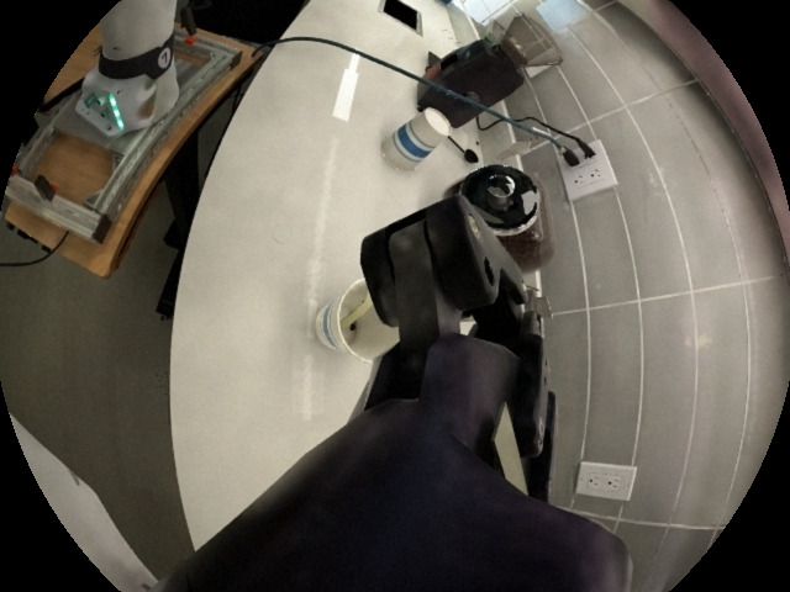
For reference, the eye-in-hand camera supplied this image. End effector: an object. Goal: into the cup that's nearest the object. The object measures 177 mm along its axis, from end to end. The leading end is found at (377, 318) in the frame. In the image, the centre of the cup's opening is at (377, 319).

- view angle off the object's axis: 31°
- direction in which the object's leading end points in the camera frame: [-0.56, 0.10, 0.82]
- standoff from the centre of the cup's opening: 1.2 mm
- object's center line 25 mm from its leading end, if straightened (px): (391, 316)
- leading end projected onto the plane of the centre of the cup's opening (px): (377, 318)
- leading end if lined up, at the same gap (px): (378, 319)

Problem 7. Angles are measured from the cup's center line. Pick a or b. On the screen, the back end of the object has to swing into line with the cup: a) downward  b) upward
b

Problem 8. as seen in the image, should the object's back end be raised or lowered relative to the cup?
it should be raised.

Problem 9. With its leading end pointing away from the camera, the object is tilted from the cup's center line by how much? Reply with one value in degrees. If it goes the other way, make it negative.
1

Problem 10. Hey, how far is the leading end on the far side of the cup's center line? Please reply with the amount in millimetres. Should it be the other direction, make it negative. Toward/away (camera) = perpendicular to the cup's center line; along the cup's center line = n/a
-0.8
